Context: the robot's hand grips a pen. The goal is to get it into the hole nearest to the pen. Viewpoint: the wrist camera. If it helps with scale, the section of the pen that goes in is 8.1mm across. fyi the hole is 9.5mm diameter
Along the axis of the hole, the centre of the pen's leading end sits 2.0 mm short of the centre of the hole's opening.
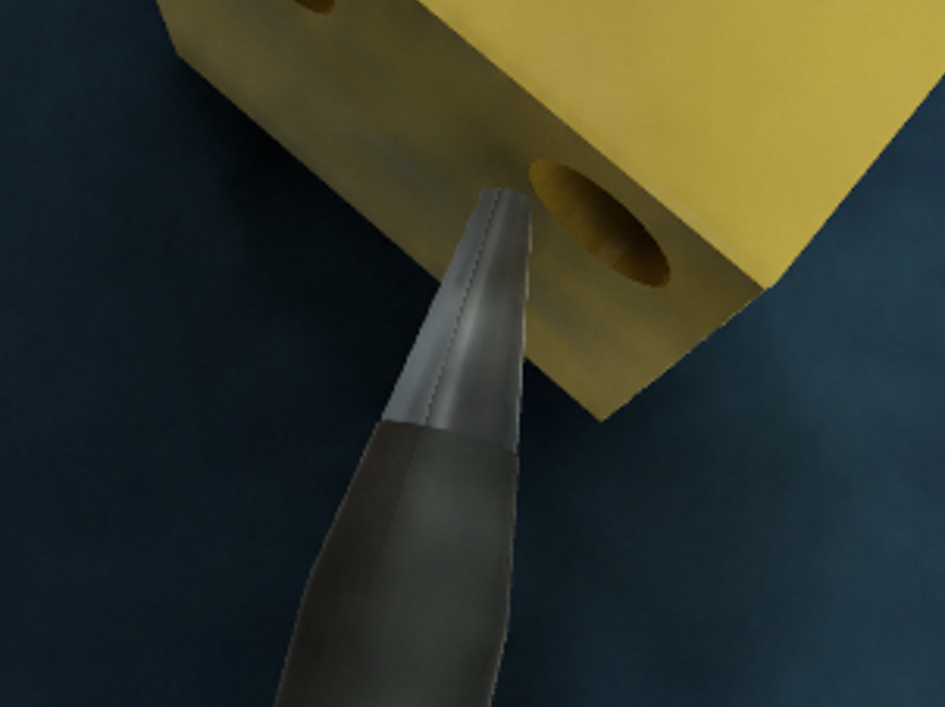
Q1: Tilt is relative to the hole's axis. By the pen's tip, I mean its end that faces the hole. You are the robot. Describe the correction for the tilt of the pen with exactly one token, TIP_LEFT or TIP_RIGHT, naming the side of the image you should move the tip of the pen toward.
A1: TIP_RIGHT

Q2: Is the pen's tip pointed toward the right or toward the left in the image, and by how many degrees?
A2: Toward the left, 27°
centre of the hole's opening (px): [598, 224]
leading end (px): [507, 197]
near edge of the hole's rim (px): [621, 203]
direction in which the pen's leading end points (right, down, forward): [0.22, -0.92, 0.32]
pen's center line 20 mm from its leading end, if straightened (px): [237, 491]
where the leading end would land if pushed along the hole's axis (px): [532, 171]
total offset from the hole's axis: 0.0046 m
